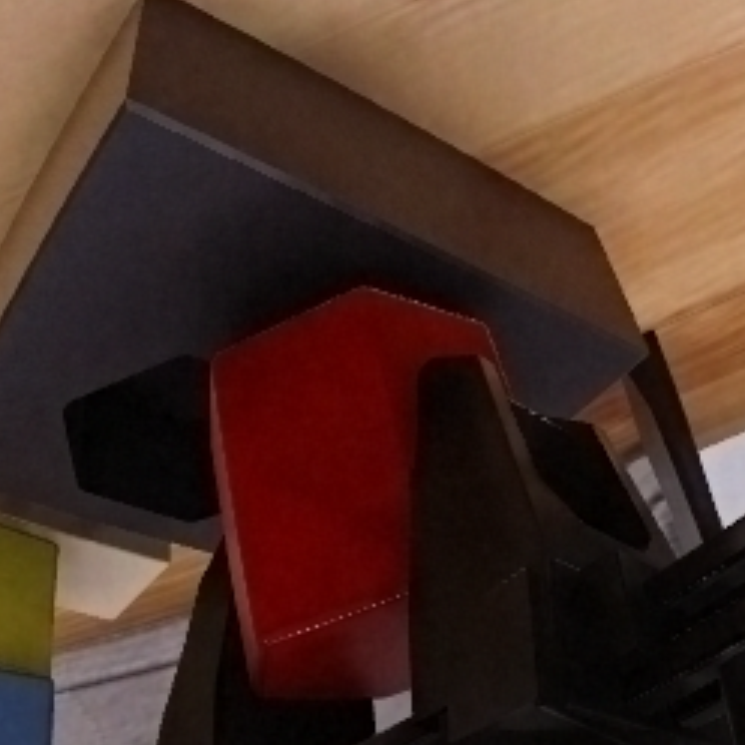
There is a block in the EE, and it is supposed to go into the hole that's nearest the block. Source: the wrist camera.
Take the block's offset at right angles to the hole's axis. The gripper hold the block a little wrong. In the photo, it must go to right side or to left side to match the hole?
Left side

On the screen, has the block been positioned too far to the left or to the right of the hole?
It has been positioned too far to the right.

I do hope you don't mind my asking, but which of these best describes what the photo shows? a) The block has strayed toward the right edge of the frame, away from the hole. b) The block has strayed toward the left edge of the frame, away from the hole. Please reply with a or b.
a

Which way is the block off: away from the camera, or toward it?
toward

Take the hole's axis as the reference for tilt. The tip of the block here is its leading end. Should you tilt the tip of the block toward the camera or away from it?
away

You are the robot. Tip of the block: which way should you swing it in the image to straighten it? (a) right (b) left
a
